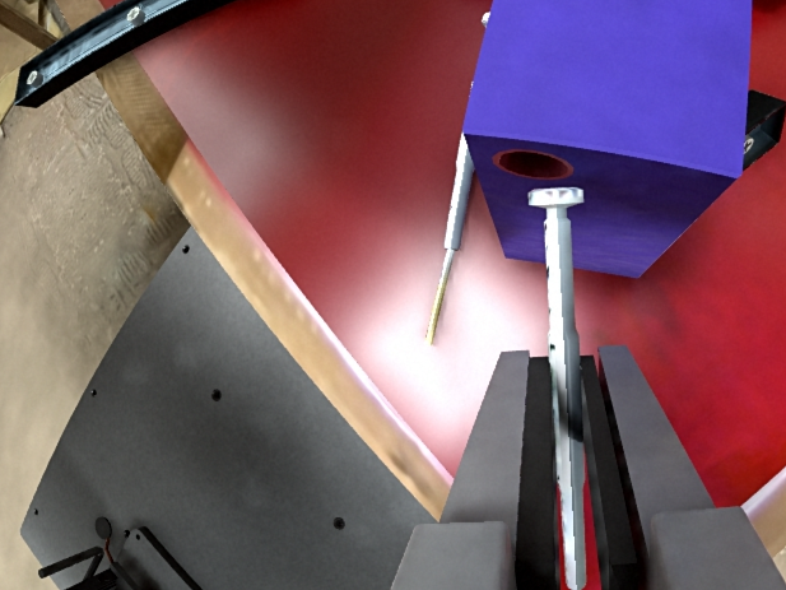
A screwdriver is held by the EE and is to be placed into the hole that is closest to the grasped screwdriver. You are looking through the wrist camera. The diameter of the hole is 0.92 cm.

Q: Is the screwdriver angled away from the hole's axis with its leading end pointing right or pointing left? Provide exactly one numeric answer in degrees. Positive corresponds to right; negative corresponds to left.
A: -12

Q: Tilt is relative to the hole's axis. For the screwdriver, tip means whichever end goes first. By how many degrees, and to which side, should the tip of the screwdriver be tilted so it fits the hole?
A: 12° to the right

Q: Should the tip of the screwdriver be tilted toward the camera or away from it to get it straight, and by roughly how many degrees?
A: Away from the camera, 18°

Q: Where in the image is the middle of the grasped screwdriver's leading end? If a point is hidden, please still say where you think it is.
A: [555, 188]

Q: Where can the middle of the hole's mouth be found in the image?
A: [532, 165]

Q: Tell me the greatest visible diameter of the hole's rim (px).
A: 70

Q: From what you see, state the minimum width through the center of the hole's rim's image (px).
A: 24

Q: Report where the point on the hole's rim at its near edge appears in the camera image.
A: [534, 152]

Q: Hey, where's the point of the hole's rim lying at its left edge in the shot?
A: [497, 160]

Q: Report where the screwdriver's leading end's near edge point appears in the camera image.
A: [558, 187]

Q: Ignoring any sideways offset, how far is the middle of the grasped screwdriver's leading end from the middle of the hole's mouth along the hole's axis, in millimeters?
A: 2.7 mm

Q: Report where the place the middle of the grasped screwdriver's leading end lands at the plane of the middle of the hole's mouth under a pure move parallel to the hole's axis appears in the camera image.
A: [558, 169]
